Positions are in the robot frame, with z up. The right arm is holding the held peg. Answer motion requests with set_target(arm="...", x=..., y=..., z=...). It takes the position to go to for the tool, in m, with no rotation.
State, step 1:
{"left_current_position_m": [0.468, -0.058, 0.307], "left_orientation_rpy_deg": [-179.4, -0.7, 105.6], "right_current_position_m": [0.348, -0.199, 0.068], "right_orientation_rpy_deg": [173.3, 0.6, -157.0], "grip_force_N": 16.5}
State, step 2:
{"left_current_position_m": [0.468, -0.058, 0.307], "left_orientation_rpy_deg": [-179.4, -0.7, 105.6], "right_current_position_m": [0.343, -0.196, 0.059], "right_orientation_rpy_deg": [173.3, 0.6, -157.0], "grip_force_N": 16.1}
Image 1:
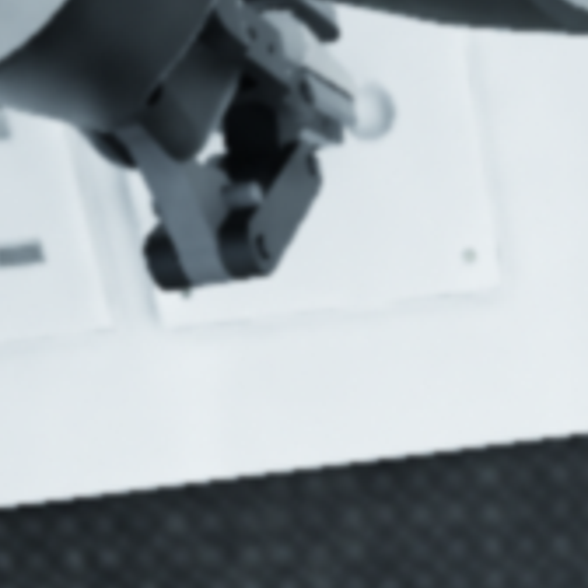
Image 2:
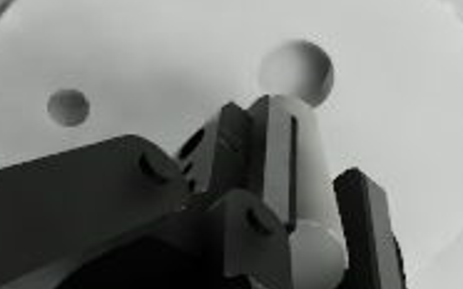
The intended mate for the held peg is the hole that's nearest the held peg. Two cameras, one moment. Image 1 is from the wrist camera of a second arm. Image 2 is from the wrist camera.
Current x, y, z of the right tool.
[0.343, -0.196, 0.059]
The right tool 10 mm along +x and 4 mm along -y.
set_target(arm="right", x=0.353, y=-0.200, z=0.059)
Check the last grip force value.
16.1 N
